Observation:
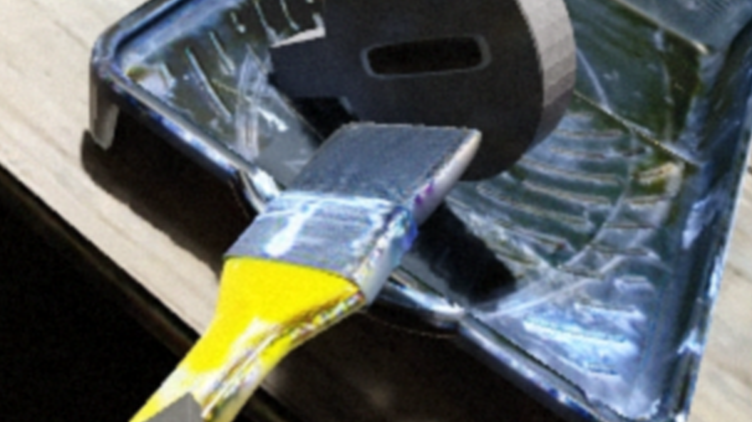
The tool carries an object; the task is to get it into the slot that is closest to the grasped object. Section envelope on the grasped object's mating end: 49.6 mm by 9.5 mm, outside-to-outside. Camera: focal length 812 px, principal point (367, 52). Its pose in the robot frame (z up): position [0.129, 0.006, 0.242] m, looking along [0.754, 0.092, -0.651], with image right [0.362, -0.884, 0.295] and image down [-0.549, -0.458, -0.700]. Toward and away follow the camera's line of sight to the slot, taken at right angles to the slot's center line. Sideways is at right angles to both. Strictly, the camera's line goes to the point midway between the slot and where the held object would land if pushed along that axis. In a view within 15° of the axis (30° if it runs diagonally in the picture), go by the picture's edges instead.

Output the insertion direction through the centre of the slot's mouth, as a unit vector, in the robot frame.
[0.93, -0.37, 0.00]
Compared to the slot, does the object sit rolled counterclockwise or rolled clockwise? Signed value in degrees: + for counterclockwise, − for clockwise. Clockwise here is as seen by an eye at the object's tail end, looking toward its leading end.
-9
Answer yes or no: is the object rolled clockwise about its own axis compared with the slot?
Yes
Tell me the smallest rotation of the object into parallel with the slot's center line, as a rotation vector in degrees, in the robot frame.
[1, 1, -14]
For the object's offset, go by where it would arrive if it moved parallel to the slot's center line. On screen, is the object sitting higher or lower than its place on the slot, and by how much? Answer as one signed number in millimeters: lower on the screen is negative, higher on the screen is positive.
-18.7 mm
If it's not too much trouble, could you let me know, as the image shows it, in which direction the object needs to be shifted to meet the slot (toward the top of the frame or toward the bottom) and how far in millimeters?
Toward the top of the frame, 18.7 mm
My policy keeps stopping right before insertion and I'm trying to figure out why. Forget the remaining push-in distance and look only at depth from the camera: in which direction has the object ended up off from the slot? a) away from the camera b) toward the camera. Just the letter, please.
b
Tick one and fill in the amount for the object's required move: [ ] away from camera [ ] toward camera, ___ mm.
Away from camera, 7.0 mm
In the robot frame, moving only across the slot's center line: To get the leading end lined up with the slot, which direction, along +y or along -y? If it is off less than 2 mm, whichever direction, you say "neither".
+y
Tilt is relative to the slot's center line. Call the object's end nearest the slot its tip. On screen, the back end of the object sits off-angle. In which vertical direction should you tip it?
Up
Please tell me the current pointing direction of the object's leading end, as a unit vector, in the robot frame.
[0.99, -0.14, 0.03]
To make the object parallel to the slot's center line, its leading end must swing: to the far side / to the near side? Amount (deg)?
Near side, 4°
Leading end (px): (411, 130)
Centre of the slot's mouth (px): (420, 57)
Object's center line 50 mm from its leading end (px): (327, 236)
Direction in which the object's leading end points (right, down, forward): [0.49, -0.50, 0.72]
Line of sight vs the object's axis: 46°
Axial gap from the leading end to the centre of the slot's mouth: 27.1 mm
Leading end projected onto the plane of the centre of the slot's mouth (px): (462, 97)
